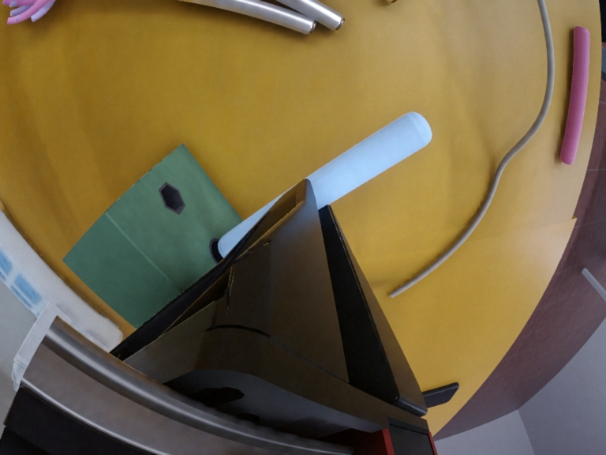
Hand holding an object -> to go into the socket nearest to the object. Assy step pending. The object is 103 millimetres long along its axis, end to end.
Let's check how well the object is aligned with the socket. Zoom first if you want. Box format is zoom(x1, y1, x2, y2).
zoom(180, 210, 280, 310)
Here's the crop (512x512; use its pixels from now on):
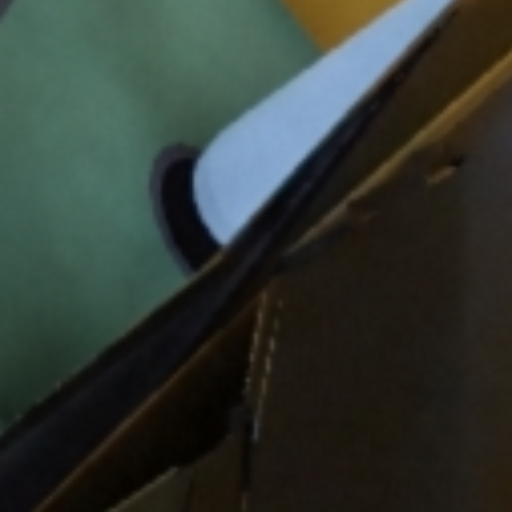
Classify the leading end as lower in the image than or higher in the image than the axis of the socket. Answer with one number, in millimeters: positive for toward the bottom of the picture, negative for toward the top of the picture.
-0.4
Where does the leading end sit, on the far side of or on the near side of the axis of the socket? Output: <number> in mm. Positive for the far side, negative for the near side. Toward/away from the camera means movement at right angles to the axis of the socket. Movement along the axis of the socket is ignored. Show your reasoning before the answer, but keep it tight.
Leading end at (238, 208), socket at (212, 227)
Gap along the axis ≈ 2.4 mm
Pushed straight in, it lands at (219, 218)
Its miss has a component of 10.6 px to the far side
Scale that way ≈ 5.53 px/mm
Offset = 10.6 / 5.53 = 1.9 mm
Answer: +1.9
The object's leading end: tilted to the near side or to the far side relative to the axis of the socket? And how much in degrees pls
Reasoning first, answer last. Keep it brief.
If it were straight, the object would be seen about 59° from end-on
It's seen about 50° from end-on
Its rear end leans 59 - 50 = 9° to the near side, so its leading end points to the far side
Answer: Far side, 9 degrees
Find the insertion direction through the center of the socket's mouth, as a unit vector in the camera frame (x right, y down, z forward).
[-0.86, 0.44, 0.25]
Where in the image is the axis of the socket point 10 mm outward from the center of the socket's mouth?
(293, 183)
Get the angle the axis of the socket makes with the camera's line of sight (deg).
58 degrees
